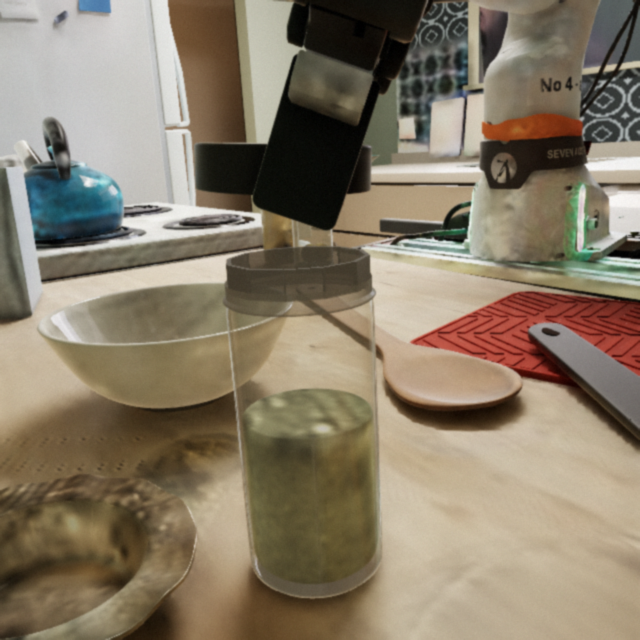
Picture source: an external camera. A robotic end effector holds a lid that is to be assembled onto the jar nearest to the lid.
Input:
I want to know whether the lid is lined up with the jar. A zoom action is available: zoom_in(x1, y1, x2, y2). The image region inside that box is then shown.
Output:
zoom_in(150, 90, 480, 420)
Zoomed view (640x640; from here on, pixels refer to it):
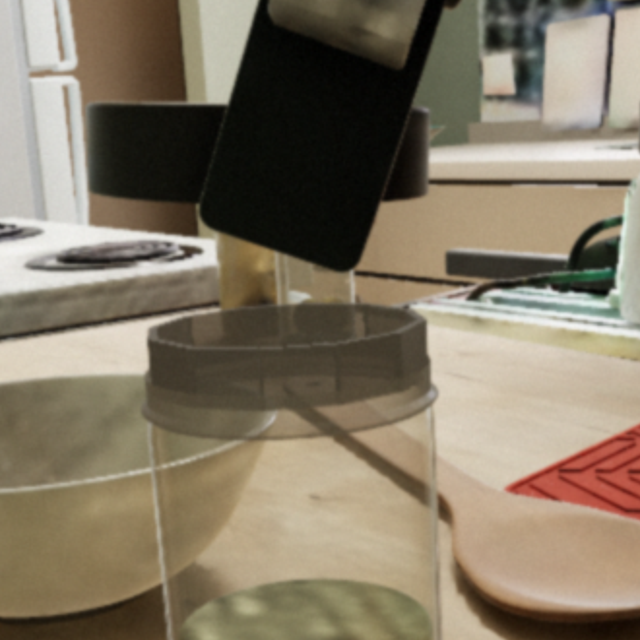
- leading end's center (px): (259, 191)
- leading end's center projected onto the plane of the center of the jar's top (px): (269, 327)

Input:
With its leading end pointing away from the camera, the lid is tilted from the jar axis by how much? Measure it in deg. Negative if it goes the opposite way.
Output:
+0.5

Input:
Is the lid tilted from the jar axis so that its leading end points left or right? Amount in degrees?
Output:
left, 4.0°
